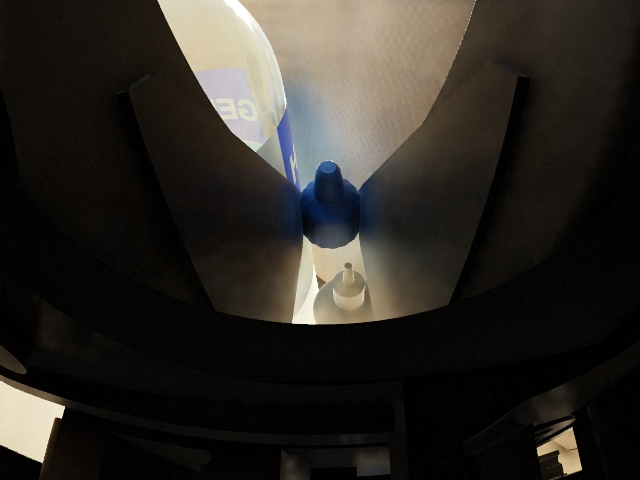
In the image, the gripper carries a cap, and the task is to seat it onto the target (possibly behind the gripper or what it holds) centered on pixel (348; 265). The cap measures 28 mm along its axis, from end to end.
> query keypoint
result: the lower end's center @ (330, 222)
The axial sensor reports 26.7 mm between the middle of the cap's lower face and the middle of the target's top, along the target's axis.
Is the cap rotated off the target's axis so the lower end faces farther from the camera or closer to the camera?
farther
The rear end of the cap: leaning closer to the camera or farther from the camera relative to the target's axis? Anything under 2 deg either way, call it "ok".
closer
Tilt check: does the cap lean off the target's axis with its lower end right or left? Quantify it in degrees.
left, 1 deg
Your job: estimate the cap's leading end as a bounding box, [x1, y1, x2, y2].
[300, 197, 360, 249]
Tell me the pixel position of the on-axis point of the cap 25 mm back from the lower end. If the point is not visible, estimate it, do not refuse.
(328, 174)
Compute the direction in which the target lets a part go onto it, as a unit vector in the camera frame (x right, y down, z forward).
[0.08, 0.62, 0.78]
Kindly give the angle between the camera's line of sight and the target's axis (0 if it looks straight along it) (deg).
34 deg
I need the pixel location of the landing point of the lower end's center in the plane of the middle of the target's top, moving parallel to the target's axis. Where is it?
(334, 266)
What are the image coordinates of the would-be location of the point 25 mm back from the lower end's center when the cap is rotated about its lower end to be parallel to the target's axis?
(325, 163)
